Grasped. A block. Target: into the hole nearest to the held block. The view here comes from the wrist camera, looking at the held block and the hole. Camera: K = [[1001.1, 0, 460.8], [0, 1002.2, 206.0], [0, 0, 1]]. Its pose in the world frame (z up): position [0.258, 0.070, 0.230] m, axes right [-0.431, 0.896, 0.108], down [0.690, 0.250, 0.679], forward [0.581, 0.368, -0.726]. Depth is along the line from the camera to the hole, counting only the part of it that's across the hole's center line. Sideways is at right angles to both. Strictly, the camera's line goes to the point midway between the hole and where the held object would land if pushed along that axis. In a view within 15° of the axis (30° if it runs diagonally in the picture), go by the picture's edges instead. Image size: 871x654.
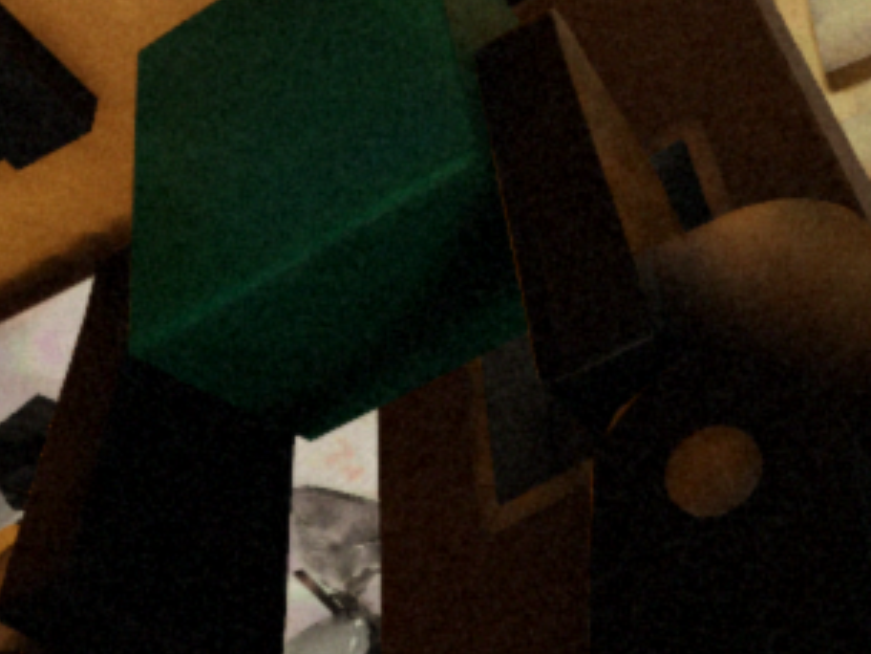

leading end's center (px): [425, 228]
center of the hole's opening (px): [595, 311]
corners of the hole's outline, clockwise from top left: [470, 263], [683, 137], [770, 378], [496, 505]
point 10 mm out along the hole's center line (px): [545, 268]
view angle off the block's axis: 42.5°
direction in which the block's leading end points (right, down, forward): [0.49, 0.45, 0.75]
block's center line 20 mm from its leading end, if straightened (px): [277, 109]
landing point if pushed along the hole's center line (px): [571, 344]
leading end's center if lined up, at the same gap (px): [454, 190]
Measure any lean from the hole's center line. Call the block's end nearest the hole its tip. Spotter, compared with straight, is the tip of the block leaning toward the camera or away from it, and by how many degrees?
Away from the camera, 12.5°
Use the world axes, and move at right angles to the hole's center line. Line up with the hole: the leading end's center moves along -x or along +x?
-x
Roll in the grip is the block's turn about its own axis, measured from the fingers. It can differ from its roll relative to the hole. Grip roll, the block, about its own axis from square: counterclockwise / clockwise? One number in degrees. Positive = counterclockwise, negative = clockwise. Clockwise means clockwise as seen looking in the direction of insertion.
-1.3
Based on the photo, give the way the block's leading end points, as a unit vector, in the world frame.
[0.53, 0.83, -0.18]
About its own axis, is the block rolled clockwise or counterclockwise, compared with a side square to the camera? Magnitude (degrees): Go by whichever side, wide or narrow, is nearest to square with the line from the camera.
clockwise, 31.1°
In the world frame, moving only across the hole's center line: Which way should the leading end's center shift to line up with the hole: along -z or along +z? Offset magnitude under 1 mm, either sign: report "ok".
-z
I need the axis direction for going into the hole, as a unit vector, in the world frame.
[0.44, 0.90, 0.00]
